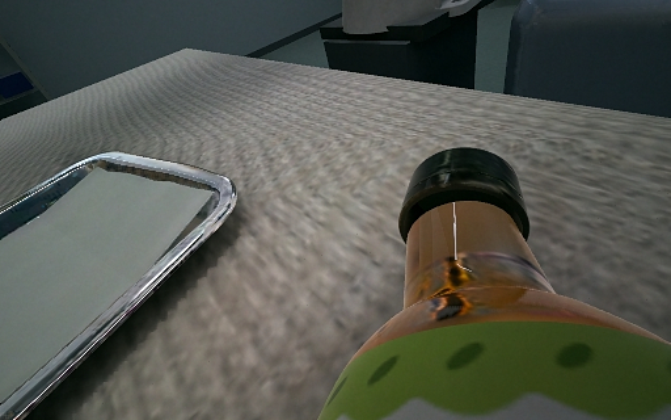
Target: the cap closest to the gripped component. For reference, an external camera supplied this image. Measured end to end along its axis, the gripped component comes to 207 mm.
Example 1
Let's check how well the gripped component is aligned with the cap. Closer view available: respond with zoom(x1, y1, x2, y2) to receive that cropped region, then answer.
zoom(311, 50, 671, 410)
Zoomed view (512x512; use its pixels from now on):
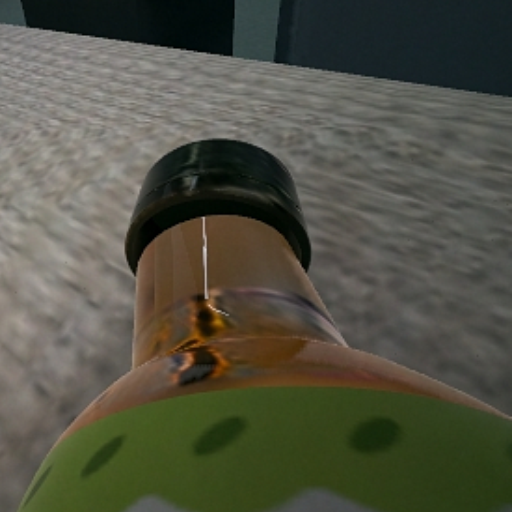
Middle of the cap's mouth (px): (211, 259)
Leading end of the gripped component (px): (212, 272)
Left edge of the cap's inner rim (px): (132, 255)
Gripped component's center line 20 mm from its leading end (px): (235, 372)
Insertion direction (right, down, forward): [0.29, -0.67, 0.68]
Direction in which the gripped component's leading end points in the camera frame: [0.13, -0.64, 0.75]
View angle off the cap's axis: 46°
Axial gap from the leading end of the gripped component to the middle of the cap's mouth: 3.3 mm
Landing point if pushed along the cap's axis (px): (212, 259)
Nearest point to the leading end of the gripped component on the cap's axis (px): (210, 273)
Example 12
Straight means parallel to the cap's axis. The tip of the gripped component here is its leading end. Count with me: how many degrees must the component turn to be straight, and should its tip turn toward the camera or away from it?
2 degrees, toward the camera.
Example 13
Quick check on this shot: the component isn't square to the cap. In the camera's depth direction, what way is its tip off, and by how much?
Away from the camera, 2°
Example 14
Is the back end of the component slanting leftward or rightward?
It slants rightward.
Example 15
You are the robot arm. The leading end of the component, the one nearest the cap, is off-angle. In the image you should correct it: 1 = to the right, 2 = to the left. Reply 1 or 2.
1
